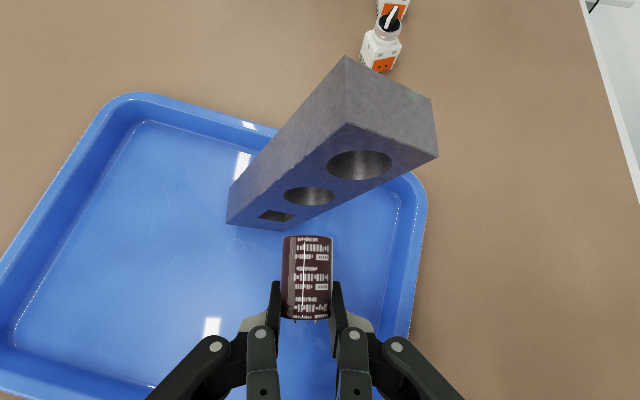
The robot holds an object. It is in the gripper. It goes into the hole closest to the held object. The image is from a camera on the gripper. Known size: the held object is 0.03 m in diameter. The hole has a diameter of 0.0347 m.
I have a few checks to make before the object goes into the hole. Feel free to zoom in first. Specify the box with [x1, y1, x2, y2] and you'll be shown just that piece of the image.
[160, 90, 430, 360]
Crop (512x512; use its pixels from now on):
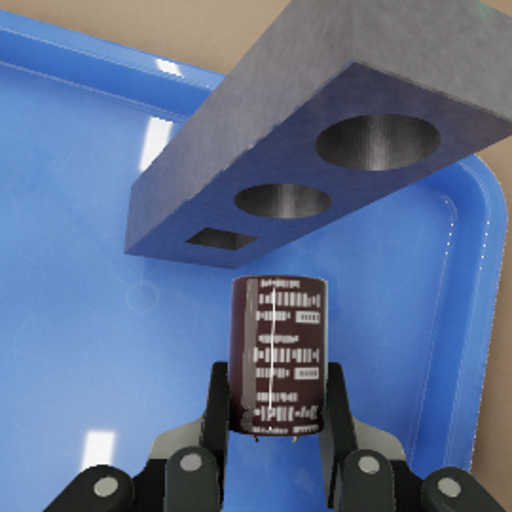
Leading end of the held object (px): x=280, y=279
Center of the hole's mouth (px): x=283, y=202
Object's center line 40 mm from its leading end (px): x=276, y=414
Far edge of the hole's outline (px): x=282, y=218
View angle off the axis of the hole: 69°
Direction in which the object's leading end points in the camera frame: [0.02, -0.98, 0.22]
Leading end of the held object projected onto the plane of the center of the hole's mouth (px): x=281, y=188
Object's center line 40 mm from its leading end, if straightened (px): x=277, y=415
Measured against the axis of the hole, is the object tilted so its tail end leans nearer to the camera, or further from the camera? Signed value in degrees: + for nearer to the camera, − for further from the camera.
-8
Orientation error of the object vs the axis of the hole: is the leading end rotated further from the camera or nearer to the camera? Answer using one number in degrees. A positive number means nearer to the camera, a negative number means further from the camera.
8
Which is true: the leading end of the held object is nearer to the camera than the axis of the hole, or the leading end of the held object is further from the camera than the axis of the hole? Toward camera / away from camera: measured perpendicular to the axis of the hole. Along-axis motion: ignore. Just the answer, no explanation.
Nearer
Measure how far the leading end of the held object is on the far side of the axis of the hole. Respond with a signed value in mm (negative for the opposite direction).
-13.1
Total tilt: 8°
